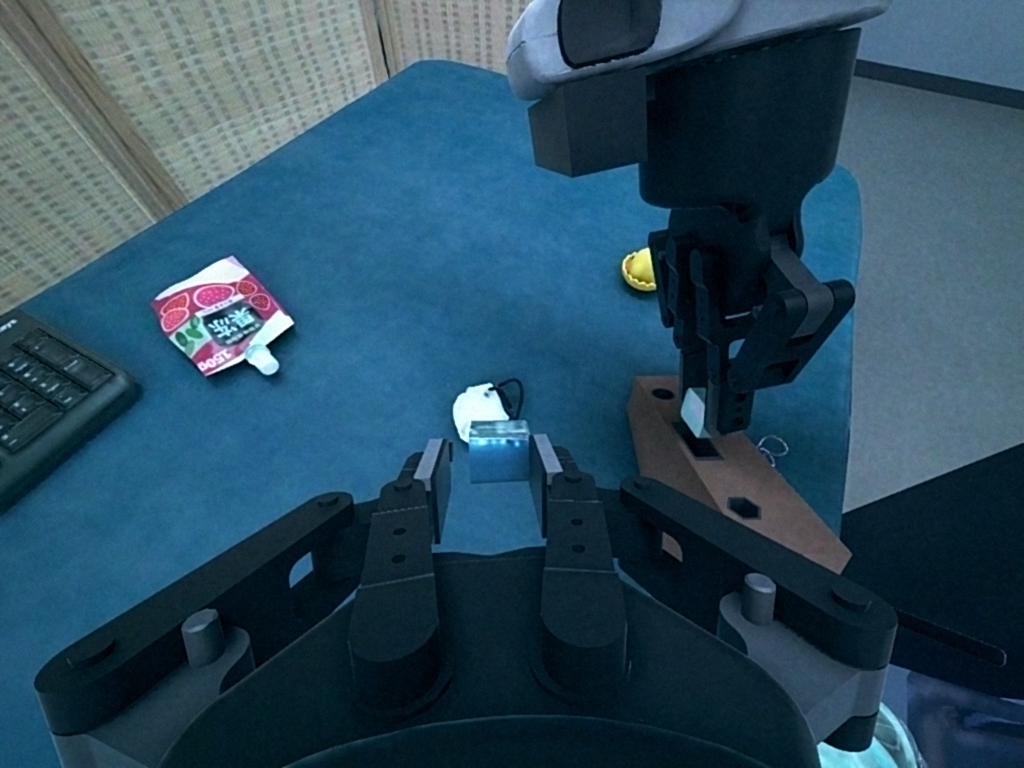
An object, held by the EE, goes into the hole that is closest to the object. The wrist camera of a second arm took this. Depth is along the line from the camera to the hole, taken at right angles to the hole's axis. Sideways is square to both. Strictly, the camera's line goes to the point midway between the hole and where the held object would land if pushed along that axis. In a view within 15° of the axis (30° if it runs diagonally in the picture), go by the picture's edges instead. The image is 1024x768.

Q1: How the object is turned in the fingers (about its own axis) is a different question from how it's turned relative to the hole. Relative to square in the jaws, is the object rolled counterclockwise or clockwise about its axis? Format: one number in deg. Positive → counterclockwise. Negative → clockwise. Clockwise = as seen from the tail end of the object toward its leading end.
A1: -1

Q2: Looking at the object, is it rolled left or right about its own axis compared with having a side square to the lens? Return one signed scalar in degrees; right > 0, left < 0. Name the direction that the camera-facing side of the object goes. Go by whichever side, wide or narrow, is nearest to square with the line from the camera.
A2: 33

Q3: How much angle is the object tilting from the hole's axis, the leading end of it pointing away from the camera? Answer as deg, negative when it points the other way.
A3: 2

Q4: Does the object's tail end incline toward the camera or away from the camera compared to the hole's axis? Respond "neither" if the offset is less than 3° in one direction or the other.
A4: neither

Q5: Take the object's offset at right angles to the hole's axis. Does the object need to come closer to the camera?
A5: Yes.

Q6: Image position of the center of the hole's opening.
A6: (695, 439)

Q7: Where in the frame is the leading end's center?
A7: (696, 426)

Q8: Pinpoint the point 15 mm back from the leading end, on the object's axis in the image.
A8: (702, 405)

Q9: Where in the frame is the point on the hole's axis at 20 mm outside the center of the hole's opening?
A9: (703, 411)

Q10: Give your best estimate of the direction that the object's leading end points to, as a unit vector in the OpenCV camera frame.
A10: [0.00, 0.86, 0.52]

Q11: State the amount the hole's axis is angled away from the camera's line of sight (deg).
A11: 57°

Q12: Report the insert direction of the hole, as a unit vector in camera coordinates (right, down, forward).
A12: [0.00, 0.87, 0.49]

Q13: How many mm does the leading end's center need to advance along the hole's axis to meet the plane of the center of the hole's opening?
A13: 4 mm

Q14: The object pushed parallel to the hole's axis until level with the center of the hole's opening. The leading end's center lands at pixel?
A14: (694, 430)

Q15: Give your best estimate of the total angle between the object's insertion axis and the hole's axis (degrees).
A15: 2°
